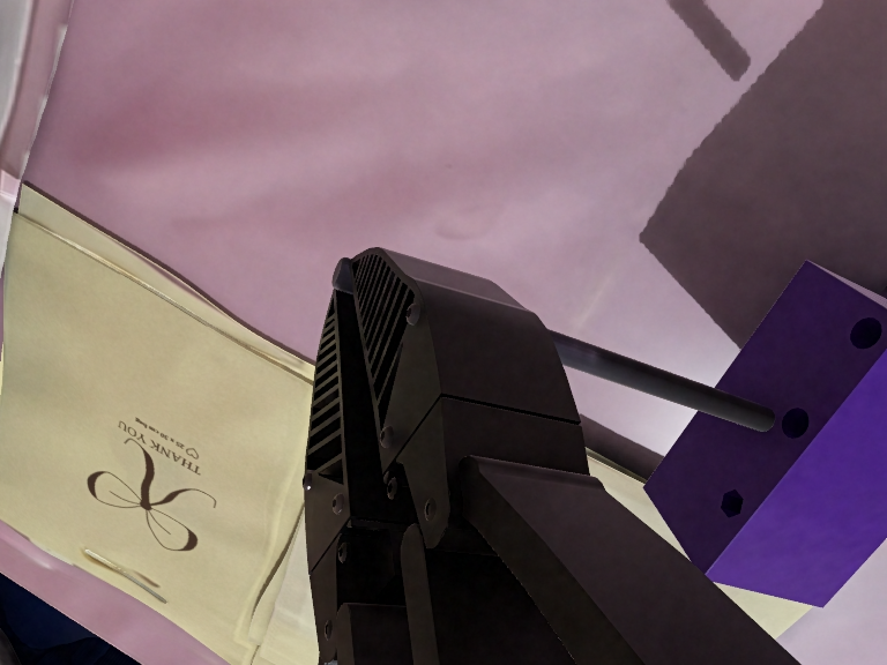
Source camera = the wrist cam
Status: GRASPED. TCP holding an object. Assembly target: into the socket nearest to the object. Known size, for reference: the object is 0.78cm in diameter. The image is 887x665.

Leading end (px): (766, 419)
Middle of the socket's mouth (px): (795, 423)
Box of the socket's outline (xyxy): [781, 408, 808, 438]
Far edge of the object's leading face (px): (756, 416)
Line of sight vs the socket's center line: 42 degrees
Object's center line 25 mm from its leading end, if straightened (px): (705, 397)
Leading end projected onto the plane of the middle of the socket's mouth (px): (779, 424)
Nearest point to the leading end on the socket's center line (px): (781, 418)
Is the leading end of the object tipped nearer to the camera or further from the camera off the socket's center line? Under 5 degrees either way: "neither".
neither
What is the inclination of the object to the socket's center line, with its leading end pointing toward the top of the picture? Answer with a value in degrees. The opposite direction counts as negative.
1
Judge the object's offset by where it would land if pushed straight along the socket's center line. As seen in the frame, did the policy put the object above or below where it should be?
Below
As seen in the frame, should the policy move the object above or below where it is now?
Above
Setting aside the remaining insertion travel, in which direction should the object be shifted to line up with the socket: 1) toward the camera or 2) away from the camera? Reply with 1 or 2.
1
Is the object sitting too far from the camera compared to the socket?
Yes
